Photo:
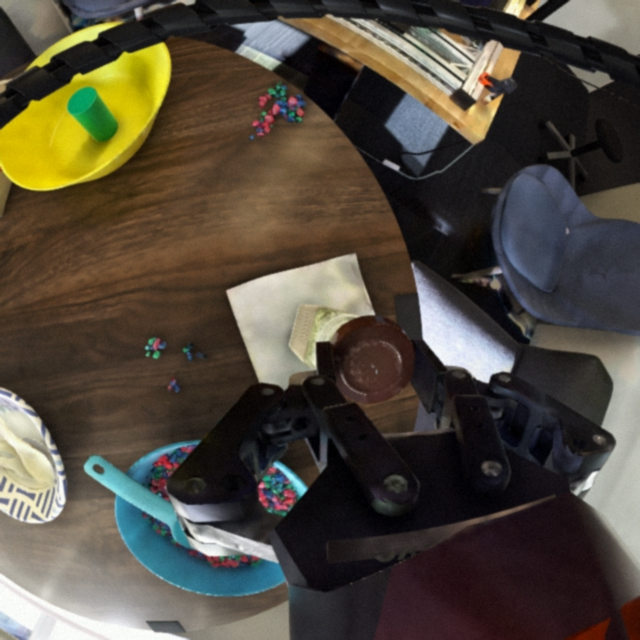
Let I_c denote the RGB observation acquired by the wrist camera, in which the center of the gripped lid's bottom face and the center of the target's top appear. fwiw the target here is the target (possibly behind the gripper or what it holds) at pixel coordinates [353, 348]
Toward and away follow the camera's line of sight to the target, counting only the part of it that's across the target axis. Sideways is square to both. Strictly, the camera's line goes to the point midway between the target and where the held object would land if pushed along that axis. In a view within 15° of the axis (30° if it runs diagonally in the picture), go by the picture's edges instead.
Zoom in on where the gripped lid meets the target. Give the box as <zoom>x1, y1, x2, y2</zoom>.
<zoom>300, 290, 470, 460</zoom>
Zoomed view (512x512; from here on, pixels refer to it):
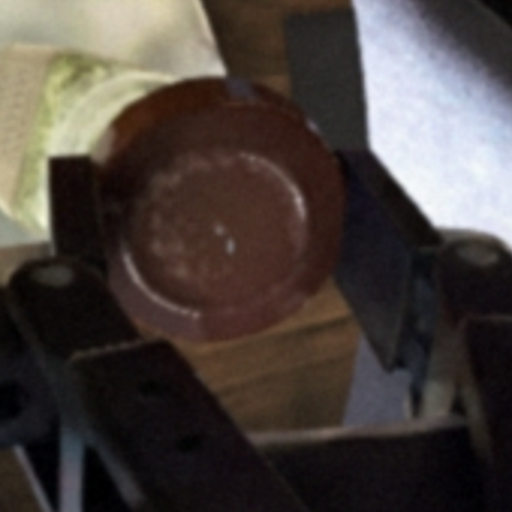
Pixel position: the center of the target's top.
(159, 175)
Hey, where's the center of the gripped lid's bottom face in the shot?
(207, 198)
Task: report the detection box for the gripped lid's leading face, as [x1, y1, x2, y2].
[79, 75, 332, 307]
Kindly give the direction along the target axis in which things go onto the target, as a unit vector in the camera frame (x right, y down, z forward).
[-0.22, -0.06, 0.97]
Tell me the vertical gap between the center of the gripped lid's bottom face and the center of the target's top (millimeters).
25.9 mm
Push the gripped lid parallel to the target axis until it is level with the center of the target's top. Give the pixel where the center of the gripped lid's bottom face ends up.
(160, 176)
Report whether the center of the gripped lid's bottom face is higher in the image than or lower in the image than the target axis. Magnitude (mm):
lower, 0.1 mm
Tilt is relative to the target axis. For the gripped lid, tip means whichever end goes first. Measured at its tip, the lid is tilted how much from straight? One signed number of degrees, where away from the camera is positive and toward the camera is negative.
+4°
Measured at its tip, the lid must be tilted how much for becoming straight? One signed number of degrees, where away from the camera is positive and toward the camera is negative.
-4°
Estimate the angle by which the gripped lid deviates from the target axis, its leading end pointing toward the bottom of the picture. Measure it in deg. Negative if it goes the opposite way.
-19
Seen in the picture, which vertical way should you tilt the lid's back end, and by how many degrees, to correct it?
Up, 19°
